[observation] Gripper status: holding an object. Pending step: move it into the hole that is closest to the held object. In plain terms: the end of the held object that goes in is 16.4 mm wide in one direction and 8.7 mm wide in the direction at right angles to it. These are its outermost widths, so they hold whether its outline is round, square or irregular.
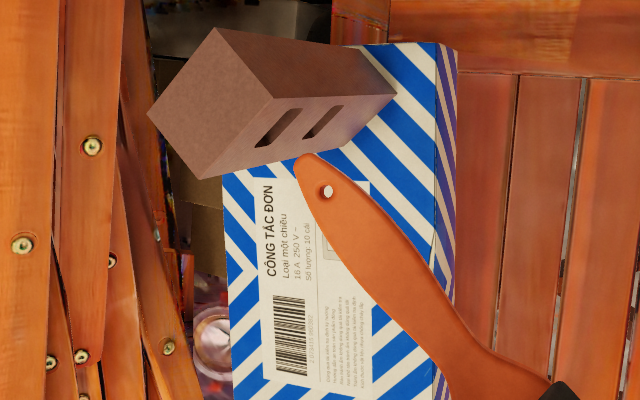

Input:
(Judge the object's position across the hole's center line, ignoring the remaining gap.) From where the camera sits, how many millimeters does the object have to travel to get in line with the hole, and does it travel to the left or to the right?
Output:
0.6 mm, to the right
